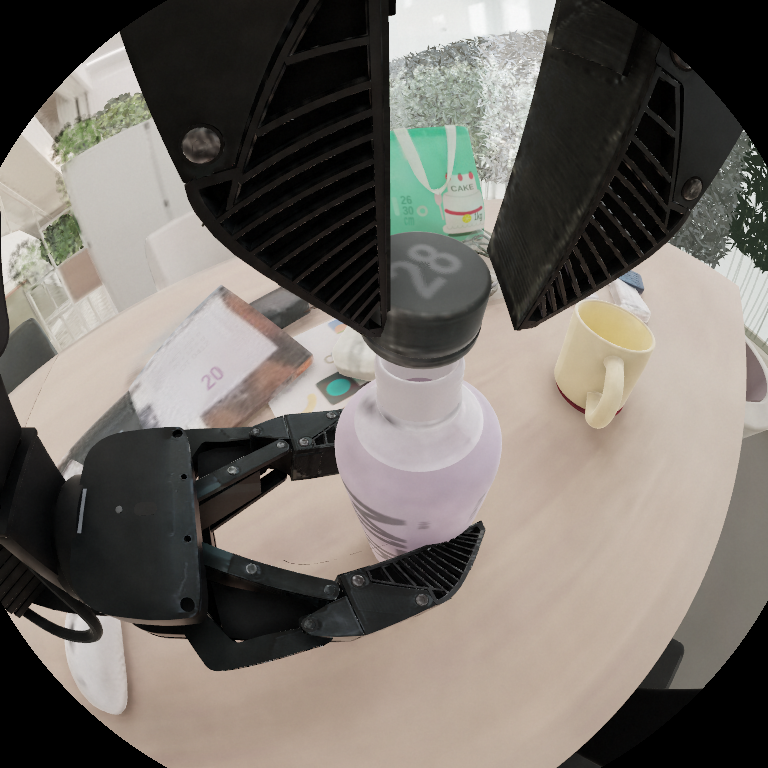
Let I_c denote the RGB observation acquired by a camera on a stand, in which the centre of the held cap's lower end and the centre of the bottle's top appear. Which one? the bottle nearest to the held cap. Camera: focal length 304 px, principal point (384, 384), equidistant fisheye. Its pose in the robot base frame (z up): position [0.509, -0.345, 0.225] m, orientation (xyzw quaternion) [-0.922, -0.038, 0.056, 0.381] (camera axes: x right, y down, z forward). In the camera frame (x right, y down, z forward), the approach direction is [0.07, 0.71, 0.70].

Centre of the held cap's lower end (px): (419, 318)
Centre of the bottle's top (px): (419, 354)
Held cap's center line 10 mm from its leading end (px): (422, 290)
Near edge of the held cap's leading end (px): (417, 370)
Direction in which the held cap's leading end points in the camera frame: [0.02, 0.48, 0.88]
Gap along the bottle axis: 11.0 mm
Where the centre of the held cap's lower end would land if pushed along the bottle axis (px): (419, 352)
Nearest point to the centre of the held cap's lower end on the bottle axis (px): (419, 320)
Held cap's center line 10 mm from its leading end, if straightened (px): (418, 283)
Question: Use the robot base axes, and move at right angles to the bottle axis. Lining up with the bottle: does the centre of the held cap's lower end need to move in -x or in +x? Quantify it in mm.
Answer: 0.1 mm +x
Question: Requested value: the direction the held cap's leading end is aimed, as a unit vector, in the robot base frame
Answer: [-0.08, 0.27, -0.96]
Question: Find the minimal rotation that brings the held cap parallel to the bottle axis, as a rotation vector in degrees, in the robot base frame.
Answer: [-16, -5, 0]
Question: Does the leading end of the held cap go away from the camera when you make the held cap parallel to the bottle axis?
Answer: No
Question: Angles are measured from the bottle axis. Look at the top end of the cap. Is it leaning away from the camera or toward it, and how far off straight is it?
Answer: Toward the camera, 16 degrees
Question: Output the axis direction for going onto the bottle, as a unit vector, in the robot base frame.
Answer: [0.00, 0.00, -1.00]
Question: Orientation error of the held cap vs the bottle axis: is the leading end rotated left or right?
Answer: Left
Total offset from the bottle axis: 0.6 mm
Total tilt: 16 deg
